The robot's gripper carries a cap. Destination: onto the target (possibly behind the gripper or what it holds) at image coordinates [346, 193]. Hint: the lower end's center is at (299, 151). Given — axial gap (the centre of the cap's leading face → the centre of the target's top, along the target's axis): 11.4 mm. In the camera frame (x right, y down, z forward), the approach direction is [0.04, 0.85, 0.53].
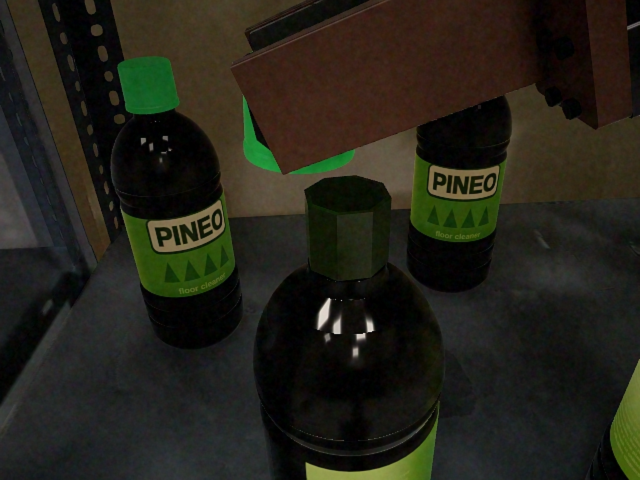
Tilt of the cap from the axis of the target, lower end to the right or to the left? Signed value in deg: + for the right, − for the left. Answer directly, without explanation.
-3.4
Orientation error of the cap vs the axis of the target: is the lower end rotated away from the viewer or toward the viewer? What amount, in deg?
0.3° away
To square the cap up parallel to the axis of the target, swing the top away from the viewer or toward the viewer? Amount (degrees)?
0.3° away
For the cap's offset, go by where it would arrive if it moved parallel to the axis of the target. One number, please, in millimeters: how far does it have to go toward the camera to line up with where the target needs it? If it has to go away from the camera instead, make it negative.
+4.4 mm
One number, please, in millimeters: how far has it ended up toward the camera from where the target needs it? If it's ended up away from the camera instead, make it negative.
-4.4 mm
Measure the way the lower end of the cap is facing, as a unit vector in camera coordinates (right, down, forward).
[-0.02, 0.84, 0.54]
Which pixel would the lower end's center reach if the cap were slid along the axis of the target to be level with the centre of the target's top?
(301, 188)
